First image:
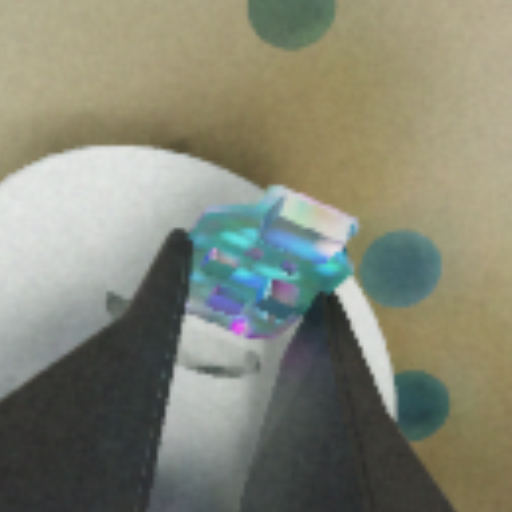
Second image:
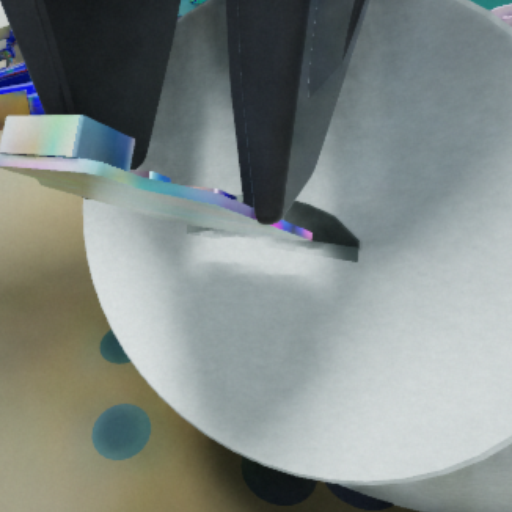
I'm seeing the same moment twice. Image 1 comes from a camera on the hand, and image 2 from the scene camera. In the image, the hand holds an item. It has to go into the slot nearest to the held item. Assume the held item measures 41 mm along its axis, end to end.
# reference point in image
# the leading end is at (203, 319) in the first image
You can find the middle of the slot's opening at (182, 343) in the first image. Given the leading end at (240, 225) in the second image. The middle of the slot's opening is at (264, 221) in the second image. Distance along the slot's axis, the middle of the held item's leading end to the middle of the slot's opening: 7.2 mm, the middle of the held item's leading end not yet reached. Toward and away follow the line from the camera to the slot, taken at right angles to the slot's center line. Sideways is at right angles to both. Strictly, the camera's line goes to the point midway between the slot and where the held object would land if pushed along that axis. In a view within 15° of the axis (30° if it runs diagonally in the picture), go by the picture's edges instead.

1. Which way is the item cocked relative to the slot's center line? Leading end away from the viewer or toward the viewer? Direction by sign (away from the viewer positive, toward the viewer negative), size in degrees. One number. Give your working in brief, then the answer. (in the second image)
Leading end at (240, 225)
30 mm back along its center line: (111, 182)
If it were straight, that would be at (101, 246)
The difference has a component of 16.1 px toward the viewer
At about 8.26 px/mm, that's 16.1 / 8.26 = 1.9 mm
Its back end leans asin(1.9 / 30) = 4° that way, so its leading end points away from the viewer
=> 4

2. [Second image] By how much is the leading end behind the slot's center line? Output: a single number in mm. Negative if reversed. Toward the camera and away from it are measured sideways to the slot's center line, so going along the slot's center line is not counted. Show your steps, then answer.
The second image: leading end at (240, 225), slot at (264, 221)
The first image: leading end at (203, 319), slot at (182, 343)
Let g be the gap along the axis, d the offset away from the second image's camera, and s the offset downward in the second image
s ≈ 0.1 mm
In the second image it looks 3.1 mm out along the axis: 0.39 g + 0.92 d = 3.1
In the first image it looks 4.7 mm out along the axis: 0.61 g + 0.46 d + 0.64 s = 4.7
Solving: g = 7.4 mm, d = 0.2 mm
=> 0.2

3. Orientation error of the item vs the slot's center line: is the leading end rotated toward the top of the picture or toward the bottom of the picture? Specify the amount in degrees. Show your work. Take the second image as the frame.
Leading end at (240, 225)
30 mm back along its center line: (111, 182)
If it were straight, that would be at (101, 246)
The difference has a component of 61.1 px toward the top of the picture
At about 10.62 px/mm, that's 61.1 / 10.62 = 5.8 mm
Its back end leans asin(5.8 / 30) = 11° that way, so its leading end points toward the bottom of the picture
=> 11° down
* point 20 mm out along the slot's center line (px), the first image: (237, 273)
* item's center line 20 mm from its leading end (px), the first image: (254, 269)
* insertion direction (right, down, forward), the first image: [-0.39, 0.49, 0.78]
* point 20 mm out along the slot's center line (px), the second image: (196, 231)
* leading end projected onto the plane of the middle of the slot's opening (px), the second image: (261, 222)
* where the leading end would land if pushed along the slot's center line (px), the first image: (184, 343)

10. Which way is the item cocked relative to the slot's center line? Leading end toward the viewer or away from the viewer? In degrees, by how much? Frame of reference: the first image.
11° away

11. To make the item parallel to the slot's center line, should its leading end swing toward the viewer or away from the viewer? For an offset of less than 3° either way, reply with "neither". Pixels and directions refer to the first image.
toward
